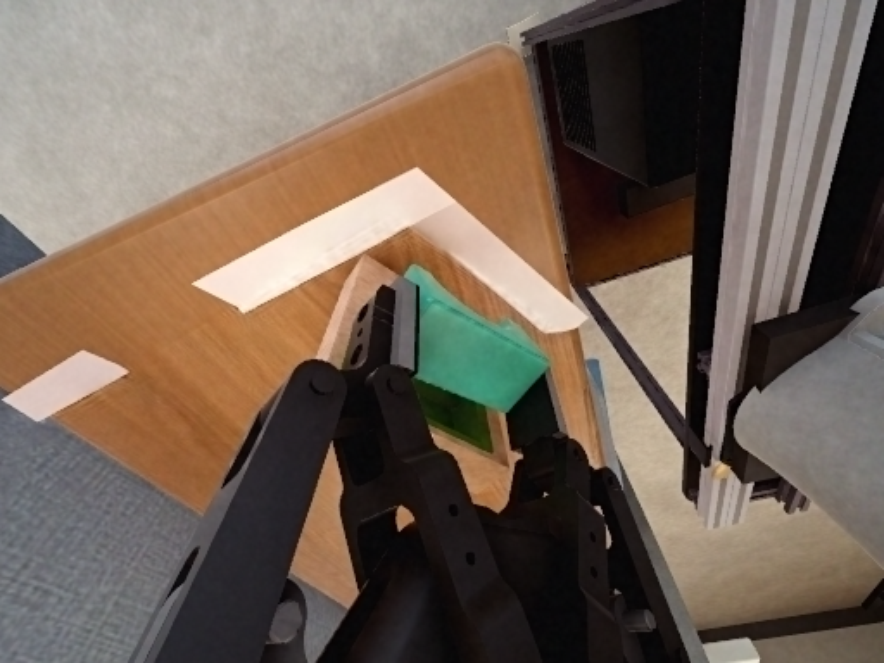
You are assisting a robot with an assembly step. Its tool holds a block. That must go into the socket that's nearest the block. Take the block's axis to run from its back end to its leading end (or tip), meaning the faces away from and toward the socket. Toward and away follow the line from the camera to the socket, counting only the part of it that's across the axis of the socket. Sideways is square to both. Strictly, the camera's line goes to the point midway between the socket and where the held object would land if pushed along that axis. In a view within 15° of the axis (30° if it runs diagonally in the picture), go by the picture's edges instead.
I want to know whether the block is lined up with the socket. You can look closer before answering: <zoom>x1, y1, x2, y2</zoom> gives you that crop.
<zoom>210, 260, 530, 580</zoom>
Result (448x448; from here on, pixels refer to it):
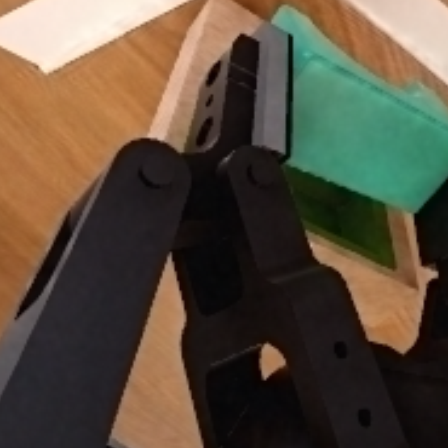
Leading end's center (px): (322, 153)
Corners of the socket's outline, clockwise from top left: (218, 101), (369, 183), (380, 256), (202, 171)
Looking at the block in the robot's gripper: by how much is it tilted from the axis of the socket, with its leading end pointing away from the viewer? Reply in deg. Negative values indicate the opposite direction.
-8
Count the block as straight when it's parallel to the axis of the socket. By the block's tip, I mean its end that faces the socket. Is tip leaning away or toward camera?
toward
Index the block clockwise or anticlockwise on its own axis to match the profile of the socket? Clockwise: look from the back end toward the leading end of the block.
Clockwise
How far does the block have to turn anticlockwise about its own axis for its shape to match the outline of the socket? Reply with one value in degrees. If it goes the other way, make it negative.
-9
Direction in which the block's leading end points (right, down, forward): [-0.57, 0.76, 0.30]
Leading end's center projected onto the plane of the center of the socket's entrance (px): (292, 183)
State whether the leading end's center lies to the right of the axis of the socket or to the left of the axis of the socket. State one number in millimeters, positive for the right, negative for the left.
-0.3
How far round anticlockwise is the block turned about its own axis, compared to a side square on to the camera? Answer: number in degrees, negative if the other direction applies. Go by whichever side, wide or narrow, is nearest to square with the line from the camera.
+35
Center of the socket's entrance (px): (299, 178)
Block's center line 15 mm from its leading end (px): (353, 113)
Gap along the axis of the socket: 14.8 mm
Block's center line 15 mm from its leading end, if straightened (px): (355, 119)
